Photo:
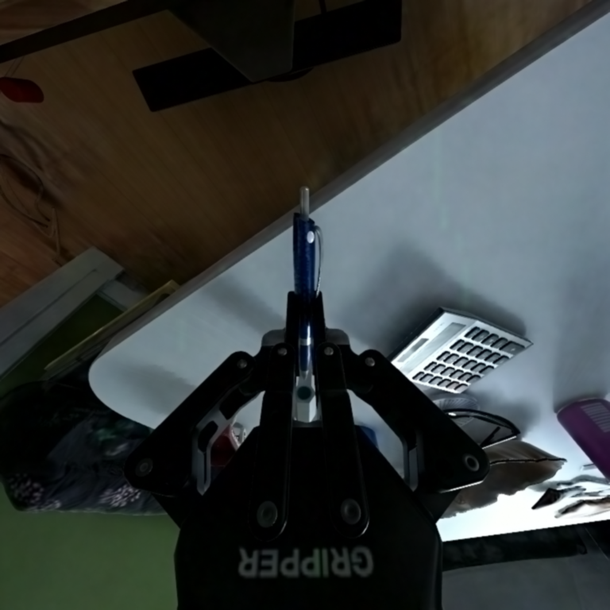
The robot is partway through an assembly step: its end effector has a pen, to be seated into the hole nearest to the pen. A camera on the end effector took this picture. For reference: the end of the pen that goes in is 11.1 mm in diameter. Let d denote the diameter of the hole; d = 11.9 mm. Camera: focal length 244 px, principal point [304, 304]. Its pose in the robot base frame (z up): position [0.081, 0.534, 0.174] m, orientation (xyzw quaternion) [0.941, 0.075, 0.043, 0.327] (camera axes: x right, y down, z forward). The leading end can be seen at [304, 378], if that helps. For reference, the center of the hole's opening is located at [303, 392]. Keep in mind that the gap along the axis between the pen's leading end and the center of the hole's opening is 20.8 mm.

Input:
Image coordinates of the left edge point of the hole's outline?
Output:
[296, 393]
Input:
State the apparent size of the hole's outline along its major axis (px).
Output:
14 px
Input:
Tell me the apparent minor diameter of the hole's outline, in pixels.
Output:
13 px
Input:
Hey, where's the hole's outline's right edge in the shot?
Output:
[311, 392]
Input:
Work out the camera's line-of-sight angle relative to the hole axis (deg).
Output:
32 degrees
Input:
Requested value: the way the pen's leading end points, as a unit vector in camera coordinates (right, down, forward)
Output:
[0.00, 0.78, 0.62]
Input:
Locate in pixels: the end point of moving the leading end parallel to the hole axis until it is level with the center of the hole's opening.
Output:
[304, 393]
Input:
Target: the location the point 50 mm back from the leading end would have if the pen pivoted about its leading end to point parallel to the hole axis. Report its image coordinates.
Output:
[303, 334]
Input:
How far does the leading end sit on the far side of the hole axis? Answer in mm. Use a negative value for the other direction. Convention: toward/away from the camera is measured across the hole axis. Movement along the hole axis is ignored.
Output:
-0.6
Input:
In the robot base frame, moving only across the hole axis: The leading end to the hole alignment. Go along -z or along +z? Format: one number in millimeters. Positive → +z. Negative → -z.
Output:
-0.6
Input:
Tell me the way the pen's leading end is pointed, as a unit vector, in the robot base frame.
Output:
[0.17, -0.99, 0.00]
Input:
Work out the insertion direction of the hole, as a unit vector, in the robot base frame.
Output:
[0.18, -0.98, 0.00]
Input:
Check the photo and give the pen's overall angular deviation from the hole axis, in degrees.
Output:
0 degrees
